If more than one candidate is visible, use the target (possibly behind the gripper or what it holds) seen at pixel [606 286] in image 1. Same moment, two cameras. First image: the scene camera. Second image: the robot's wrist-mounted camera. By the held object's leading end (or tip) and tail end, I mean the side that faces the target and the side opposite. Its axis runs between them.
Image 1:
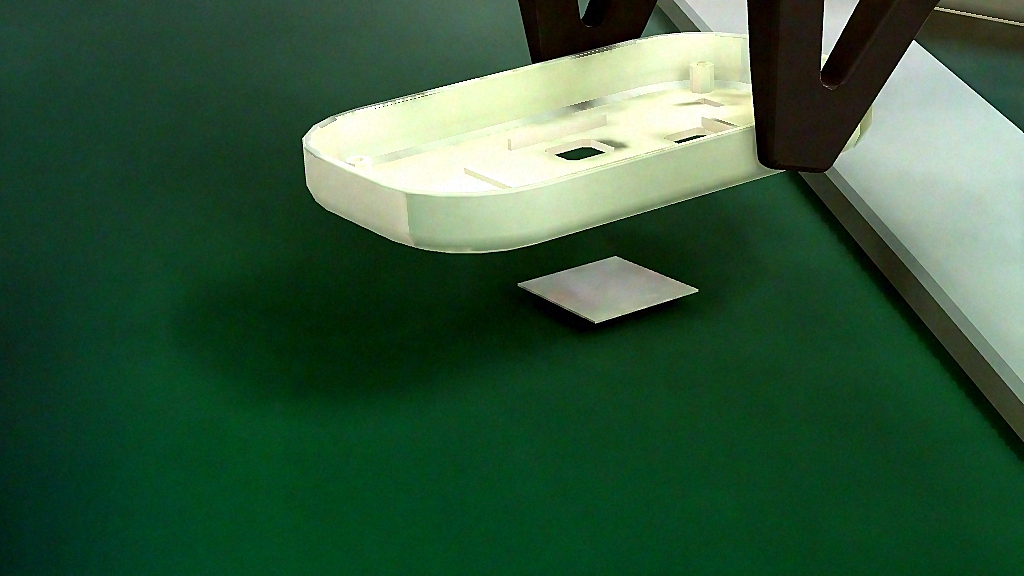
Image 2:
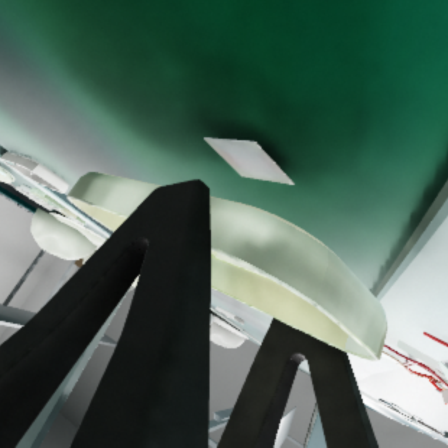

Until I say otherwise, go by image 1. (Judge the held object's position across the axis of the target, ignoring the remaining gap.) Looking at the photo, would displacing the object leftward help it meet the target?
No
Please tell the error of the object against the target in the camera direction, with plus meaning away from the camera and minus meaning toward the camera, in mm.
-3 mm
